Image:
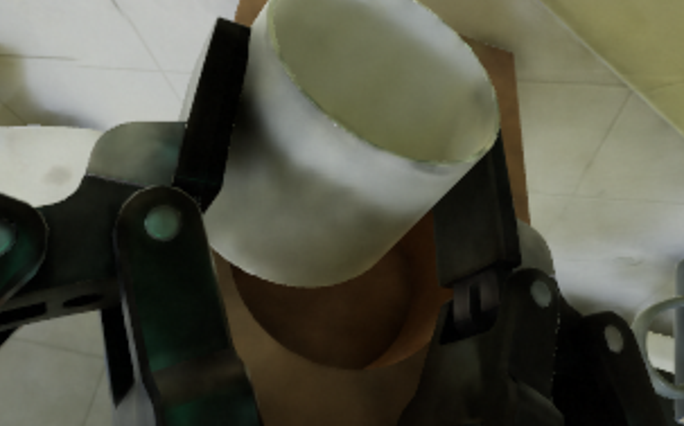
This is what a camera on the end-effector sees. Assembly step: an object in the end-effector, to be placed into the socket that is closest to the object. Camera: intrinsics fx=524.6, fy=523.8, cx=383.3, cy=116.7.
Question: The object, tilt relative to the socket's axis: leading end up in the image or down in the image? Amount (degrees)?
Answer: Down, 7 degrees

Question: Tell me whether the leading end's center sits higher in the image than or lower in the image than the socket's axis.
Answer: Higher

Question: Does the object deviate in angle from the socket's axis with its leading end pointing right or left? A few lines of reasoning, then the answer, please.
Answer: Leading end at (293, 184)
50 mm back along its center line: (388, 70)
If it were straight, that would be at (362, 87)
The difference has a component of 28.1 px right
At about 4.79 px/mm, that's 28.1 / 4.79 = 5.9 mm
Its rear end leans asin(5.9 / 50) = 7° that way, so its leading end points left
Final answer: Left

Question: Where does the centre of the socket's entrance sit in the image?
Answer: (352, 246)

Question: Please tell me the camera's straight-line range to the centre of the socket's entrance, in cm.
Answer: 15.1 cm

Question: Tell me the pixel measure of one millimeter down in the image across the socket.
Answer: 3.5

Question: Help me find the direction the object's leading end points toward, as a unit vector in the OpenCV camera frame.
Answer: [-0.50, 0.55, 0.67]

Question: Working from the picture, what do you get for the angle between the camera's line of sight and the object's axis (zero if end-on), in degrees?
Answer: 36 degrees

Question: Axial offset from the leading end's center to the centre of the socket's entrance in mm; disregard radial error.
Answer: 6.9 mm

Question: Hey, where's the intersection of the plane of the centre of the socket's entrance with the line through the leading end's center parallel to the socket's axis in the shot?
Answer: (286, 193)

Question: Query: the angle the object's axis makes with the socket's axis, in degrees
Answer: 10 degrees
